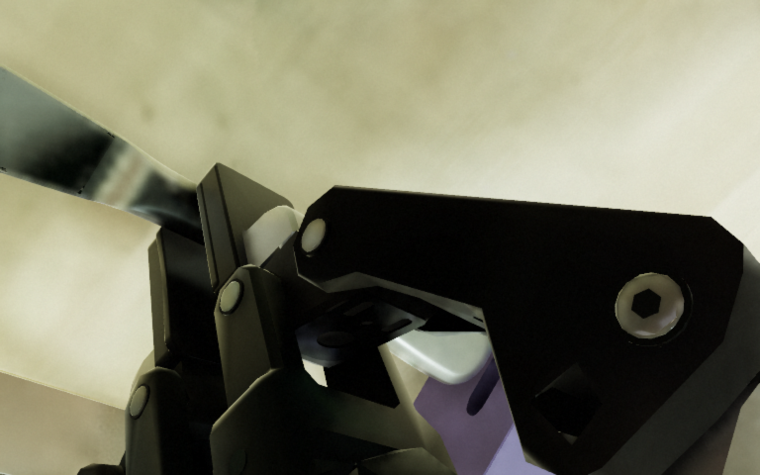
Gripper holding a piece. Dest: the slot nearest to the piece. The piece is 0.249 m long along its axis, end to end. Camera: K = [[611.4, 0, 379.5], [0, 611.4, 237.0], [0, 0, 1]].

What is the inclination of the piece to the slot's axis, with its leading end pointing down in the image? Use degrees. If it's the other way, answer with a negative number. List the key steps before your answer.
Leading end at (485, 358)
50 mm back along its center line: (373, 302)
If it were straight, that would be at (371, 299)
The difference has a component of 2.3 px down in the image
At about 3.7 px/mm, that's 2.3 / 3.7 = 0.6 mm
Its tail end leans asin(0.6 / 50) = 1° that way, so its leading end points up in the image
Answer: -1
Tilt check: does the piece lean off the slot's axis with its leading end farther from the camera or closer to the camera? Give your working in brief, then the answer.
If it were straight, the piece would be seen about 43° from end-on
It's seen about 41° from end-on
Its tail end leans 43 - 41 = 2° closer to the camera, so its leading end points farther from the camera
Answer: Farther
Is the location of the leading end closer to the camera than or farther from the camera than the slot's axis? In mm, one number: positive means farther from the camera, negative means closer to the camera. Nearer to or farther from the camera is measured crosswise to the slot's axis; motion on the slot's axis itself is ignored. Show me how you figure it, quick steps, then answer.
Leading end at (485, 358), slot at (488, 380)
Gap along the axis ≈ 10.5 mm
Pushed straight in, it lands at (504, 368)
Its miss has a component of 9.6 px closer to the camera
Scale that way ≈ 2.37 px/mm
Offset = 9.6 / 2.37 = 4.1 mm
Answer: -4.1
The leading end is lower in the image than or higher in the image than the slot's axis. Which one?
Higher
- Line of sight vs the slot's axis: 42°
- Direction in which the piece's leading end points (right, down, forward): [0.70, 0.41, 0.58]
